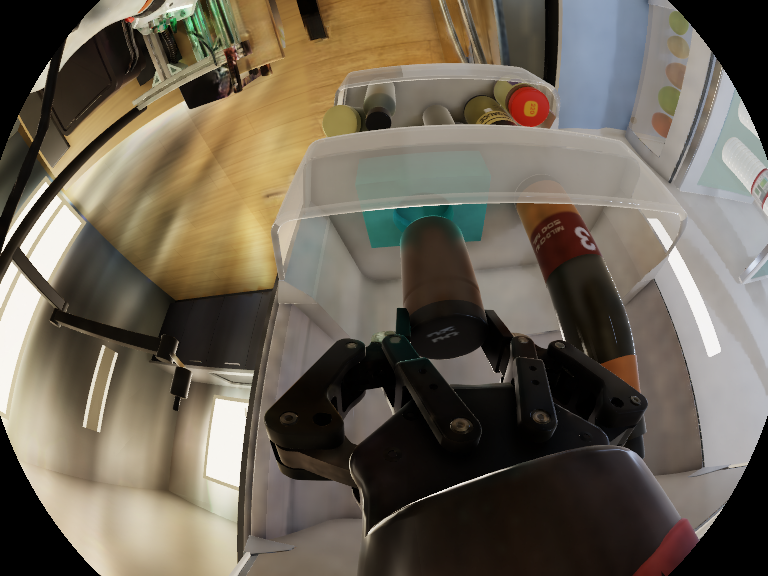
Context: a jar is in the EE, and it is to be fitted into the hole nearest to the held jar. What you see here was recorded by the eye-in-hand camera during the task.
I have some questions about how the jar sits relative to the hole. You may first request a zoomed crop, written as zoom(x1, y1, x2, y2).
zoom(330, 160, 580, 410)
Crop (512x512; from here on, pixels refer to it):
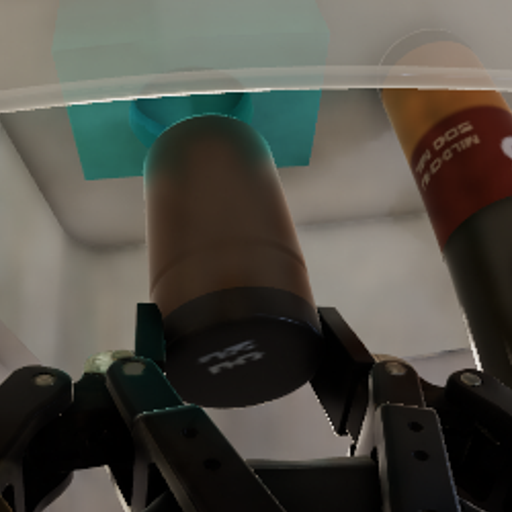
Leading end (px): [206, 162]
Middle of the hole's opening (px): [191, 116]
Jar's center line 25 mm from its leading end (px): [214, 205]
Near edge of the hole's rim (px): [184, 67]
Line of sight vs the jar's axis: 38 degrees
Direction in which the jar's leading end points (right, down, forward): [0.01, -0.74, 0.68]
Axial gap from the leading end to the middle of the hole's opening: 20 mm
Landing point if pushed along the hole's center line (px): [202, 126]
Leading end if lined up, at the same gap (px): [195, 151]
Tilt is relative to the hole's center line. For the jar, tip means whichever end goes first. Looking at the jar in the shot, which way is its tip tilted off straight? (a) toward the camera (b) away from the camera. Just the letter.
b
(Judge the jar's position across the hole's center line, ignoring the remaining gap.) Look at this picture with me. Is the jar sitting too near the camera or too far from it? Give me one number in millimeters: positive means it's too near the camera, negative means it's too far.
-6 mm
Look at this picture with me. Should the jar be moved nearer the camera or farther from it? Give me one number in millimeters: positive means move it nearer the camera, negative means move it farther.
+6 mm
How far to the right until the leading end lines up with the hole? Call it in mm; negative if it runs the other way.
-4
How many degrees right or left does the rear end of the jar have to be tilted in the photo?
2° left.
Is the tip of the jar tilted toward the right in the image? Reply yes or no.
no
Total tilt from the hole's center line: 9 degrees
